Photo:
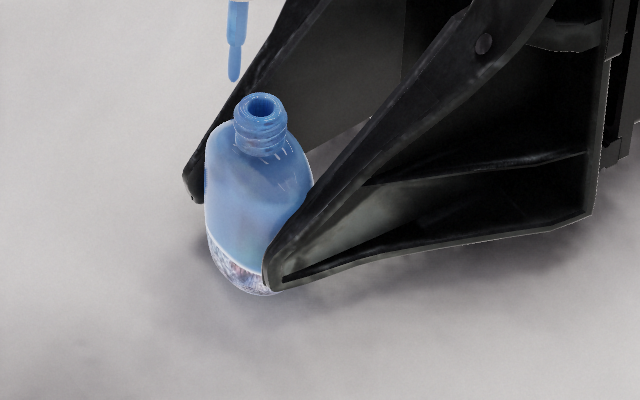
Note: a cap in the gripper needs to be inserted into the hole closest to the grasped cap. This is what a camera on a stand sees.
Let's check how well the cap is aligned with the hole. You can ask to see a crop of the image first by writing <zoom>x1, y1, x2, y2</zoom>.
<zoom>170, 0, 330, 160</zoom>
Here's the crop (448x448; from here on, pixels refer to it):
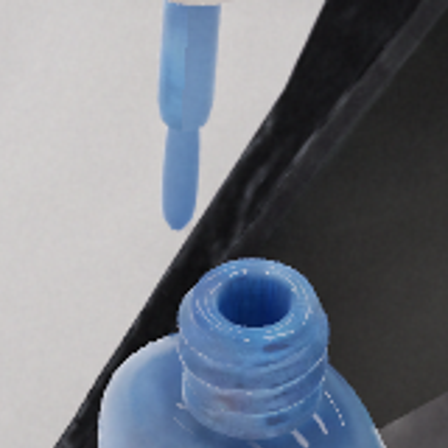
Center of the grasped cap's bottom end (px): (176, 225)
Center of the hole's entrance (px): (254, 300)
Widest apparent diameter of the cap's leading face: 32 px
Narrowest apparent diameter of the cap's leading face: 23 px
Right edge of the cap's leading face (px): (193, 225)
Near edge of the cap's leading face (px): (176, 237)
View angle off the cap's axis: 43°
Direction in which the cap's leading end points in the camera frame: [-0.07, 0.65, 0.76]
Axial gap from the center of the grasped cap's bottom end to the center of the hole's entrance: 1.9 mm
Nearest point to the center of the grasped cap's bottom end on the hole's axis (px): (254, 283)
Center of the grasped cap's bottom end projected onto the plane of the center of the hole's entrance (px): (176, 241)
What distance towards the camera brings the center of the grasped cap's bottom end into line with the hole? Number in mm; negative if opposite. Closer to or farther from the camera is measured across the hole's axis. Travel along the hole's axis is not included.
+7.2
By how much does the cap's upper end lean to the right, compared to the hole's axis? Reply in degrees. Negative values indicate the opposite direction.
+2
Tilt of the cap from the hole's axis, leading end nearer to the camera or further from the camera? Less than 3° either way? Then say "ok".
Further
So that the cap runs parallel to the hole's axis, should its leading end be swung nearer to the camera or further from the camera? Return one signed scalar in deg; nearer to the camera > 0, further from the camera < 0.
+5
